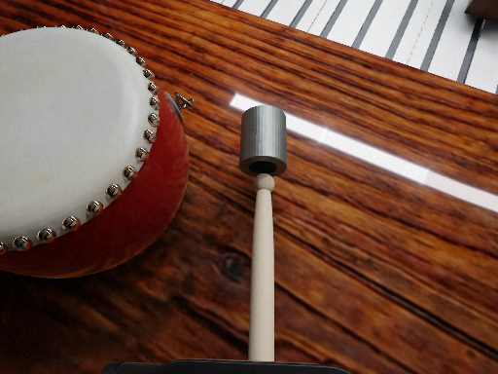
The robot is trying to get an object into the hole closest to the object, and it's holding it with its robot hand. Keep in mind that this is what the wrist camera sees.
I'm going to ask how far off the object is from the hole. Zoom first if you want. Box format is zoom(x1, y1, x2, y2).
zoom(190, 150, 300, 260)
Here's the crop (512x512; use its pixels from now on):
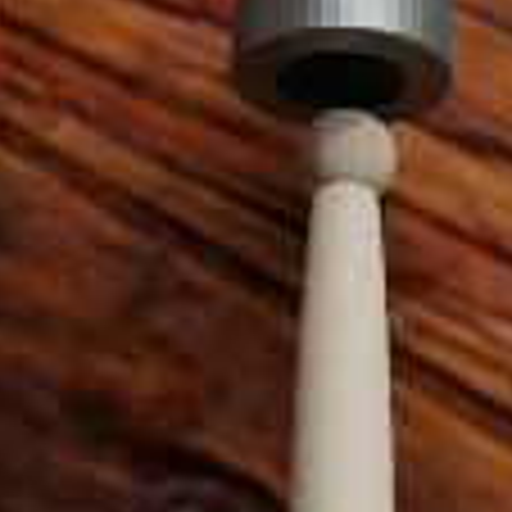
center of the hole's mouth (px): [341, 83]
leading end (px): [346, 115]
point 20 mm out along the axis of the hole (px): [338, 199]
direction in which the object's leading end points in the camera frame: [0.04, -0.88, 0.47]
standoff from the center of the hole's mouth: 2 mm
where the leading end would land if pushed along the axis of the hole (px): [346, 102]
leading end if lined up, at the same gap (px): [340, 97]
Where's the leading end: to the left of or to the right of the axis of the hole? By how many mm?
right, 1 mm
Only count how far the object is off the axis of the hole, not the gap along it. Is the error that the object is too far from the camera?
Yes
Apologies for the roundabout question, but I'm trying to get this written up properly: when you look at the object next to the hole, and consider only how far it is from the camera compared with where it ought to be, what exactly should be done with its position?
Move it closer to the camera
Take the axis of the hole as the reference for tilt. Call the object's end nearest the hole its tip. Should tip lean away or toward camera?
toward
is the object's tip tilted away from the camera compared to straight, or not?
yes
